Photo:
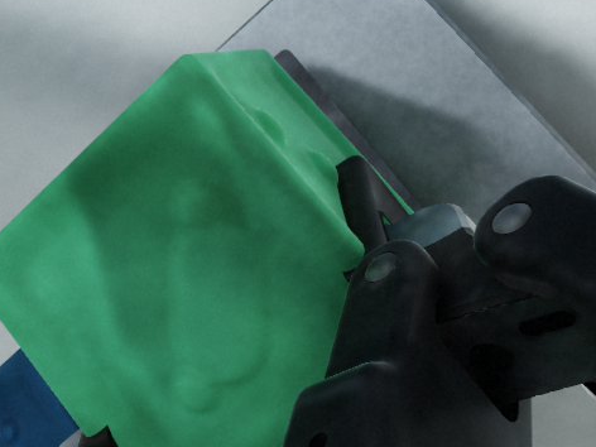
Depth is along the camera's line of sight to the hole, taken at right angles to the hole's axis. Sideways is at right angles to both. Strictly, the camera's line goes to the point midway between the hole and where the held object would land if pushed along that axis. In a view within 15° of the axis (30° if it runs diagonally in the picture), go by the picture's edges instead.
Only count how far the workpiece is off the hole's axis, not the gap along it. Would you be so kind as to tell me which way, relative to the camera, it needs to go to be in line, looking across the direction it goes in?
Toward the camera
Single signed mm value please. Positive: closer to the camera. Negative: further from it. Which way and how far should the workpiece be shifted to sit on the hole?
1
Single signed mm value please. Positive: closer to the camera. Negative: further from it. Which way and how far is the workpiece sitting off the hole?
-1
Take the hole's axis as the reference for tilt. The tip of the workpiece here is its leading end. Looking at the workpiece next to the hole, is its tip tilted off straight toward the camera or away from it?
Its tip is tilted off away from the camera.
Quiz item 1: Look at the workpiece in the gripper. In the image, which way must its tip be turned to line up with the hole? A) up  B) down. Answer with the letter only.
B
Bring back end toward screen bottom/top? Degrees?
Toward screen top, 8°
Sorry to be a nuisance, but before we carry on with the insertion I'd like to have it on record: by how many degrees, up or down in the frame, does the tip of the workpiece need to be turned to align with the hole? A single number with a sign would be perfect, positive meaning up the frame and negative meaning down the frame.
-8°
